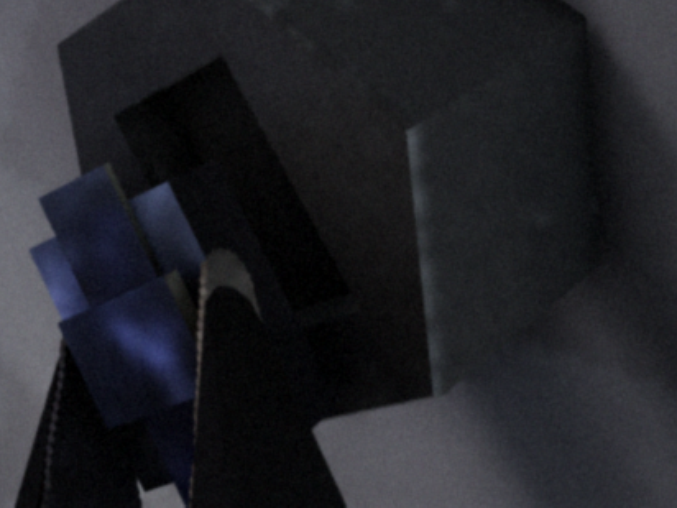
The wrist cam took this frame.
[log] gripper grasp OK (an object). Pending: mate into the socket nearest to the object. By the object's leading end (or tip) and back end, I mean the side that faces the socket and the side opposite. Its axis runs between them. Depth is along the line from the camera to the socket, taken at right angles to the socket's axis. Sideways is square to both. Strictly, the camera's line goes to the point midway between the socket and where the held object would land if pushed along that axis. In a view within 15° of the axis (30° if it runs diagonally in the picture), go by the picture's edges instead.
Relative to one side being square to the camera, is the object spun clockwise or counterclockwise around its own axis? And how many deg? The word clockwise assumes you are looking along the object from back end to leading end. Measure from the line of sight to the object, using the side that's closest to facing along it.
Clockwise, 9°
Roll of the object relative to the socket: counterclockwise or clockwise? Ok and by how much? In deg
0°
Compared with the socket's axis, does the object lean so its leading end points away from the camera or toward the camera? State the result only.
Away
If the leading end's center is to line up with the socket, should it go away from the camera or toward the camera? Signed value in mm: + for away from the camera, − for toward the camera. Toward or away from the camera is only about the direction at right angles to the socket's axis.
-7.1
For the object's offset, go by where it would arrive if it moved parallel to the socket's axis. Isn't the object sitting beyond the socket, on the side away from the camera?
Yes
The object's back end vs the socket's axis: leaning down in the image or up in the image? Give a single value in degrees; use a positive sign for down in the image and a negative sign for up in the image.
-1
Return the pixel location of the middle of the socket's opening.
[229, 207]
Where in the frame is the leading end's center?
[203, 310]
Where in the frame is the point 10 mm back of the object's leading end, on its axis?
[149, 345]
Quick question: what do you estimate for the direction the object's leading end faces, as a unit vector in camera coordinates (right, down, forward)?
[0.56, -0.18, 0.81]
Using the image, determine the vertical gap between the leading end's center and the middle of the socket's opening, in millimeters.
4.2 mm
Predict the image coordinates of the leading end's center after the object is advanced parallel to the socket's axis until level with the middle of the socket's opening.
[231, 291]
